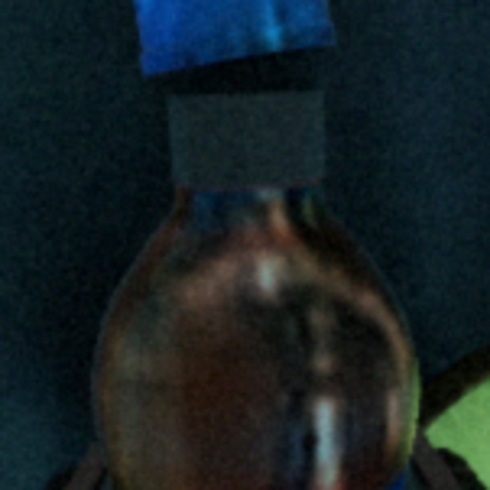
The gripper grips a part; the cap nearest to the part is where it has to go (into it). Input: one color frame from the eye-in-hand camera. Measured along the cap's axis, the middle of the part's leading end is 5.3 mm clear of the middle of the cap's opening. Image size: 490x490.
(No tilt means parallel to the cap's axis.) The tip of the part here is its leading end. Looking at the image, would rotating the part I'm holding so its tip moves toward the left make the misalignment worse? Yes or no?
No

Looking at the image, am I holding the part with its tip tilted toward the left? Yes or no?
No

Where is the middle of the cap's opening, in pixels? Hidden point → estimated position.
[240, 59]

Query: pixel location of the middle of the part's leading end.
[245, 93]

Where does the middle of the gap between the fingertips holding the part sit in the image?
[258, 481]

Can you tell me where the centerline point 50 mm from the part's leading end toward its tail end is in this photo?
[256, 374]

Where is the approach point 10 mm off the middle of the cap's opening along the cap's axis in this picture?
[250, 122]

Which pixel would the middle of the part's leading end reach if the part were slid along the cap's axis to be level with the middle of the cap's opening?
[240, 59]

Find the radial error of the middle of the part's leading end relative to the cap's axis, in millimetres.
0 mm
